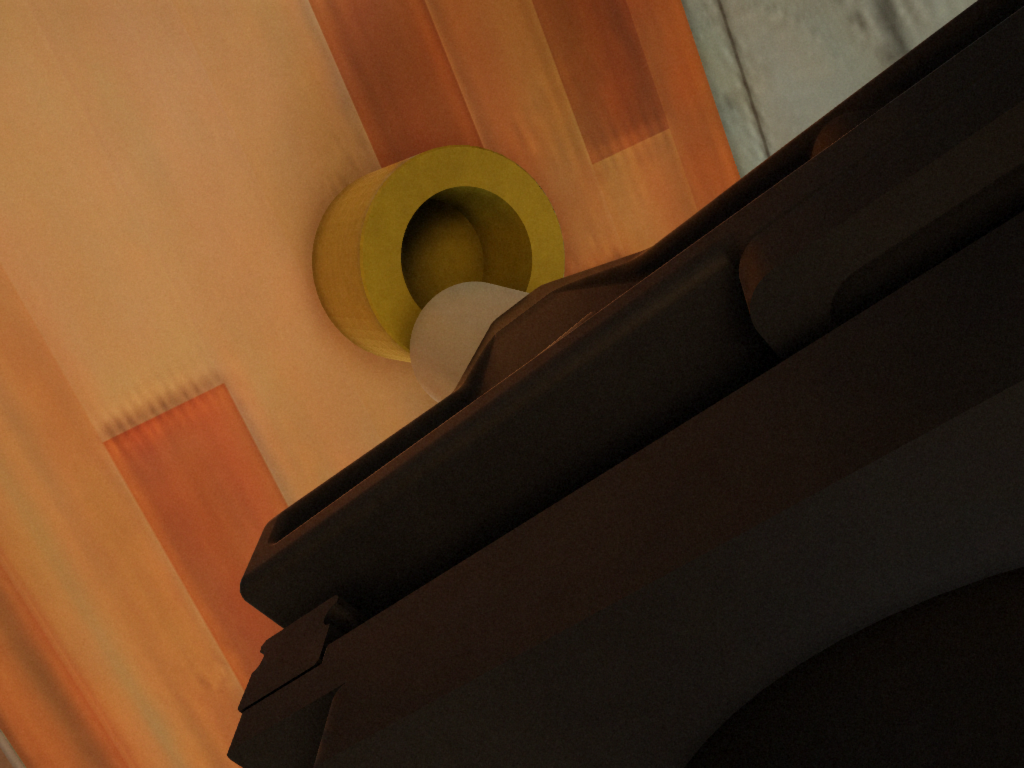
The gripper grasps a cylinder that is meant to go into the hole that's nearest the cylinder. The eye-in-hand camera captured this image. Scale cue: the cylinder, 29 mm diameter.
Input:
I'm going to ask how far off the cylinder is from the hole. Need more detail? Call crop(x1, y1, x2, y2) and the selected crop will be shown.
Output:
crop(160, 100, 700, 640)
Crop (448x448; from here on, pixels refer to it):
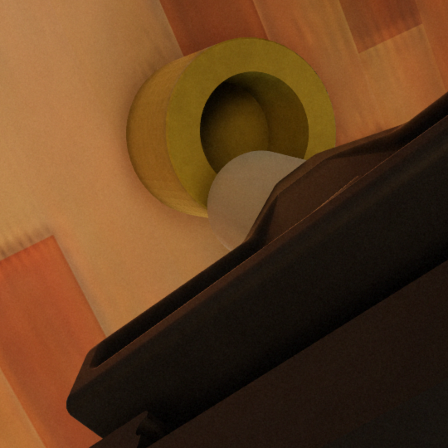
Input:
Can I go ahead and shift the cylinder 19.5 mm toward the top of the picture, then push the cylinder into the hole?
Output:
Not yet. Swing the cylinder's rear end 5 degrees toward the top of the picture and 7 degrees further from the camera, pivoting on its leading end. Then make that move, and push it straight in.
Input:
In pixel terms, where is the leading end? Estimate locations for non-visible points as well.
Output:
(259, 204)
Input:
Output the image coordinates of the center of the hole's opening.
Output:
(256, 131)
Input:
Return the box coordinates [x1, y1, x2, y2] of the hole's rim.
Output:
[200, 71, 308, 191]
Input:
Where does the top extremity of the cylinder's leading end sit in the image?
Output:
(261, 150)
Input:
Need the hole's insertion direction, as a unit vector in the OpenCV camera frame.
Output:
[-0.45, -0.08, 0.89]
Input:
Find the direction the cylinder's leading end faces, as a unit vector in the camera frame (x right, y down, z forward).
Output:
[-0.34, -0.18, 0.92]
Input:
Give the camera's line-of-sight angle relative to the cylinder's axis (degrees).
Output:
19 degrees
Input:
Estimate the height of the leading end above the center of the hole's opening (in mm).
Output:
4.3 mm
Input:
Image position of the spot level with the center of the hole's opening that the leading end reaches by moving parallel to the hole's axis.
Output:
(253, 204)
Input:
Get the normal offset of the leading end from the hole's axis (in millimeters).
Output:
19.6 mm
